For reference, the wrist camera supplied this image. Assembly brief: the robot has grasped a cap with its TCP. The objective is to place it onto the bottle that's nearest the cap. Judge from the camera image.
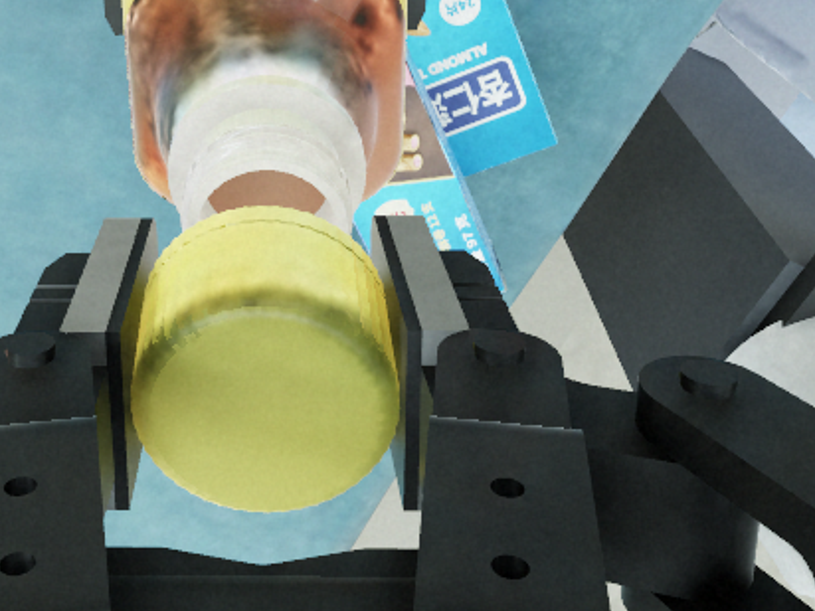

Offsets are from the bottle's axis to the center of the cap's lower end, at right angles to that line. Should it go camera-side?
No.
